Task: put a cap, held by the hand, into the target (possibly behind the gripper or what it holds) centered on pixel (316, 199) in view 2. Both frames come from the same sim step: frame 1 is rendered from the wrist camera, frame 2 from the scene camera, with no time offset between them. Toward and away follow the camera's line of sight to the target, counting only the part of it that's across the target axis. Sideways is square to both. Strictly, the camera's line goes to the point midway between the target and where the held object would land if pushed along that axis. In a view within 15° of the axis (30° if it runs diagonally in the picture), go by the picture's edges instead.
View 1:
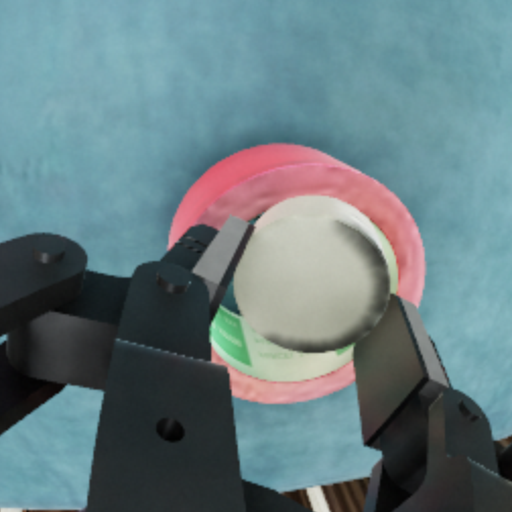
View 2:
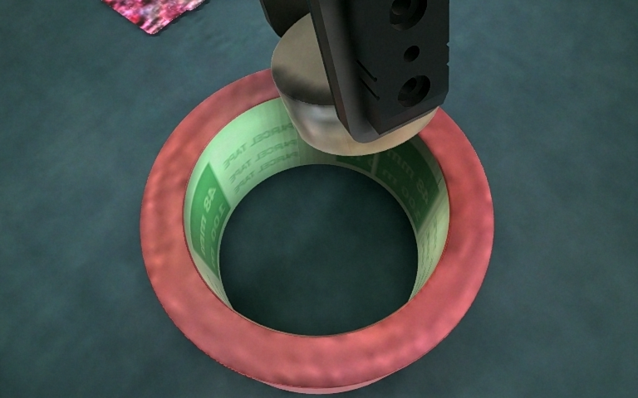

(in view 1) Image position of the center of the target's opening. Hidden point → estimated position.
(305, 302)
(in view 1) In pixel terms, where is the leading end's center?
(313, 261)
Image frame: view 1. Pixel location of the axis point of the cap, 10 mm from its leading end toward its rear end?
(312, 276)
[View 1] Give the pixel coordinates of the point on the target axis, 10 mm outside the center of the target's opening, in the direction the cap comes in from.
(313, 317)
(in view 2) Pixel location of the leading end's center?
(364, 99)
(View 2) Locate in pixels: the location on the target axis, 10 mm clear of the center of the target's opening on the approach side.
(315, 183)
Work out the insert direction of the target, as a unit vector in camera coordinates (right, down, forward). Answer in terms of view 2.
[0.01, 0.41, 0.91]
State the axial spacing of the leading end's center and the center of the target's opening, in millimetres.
17.8
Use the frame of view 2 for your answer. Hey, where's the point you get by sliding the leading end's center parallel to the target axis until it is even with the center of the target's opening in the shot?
(359, 134)
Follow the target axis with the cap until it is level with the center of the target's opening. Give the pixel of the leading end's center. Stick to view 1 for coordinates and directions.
(297, 239)
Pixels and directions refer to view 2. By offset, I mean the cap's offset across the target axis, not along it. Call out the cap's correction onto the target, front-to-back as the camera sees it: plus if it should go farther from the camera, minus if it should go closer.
-22.1 mm
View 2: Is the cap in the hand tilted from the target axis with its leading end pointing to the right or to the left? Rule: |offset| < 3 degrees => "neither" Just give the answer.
Right
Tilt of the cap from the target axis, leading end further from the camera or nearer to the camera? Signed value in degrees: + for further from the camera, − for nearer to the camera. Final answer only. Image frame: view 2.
-11
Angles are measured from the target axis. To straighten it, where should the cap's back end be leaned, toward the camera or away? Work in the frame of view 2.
It should be leaned toward the camera.
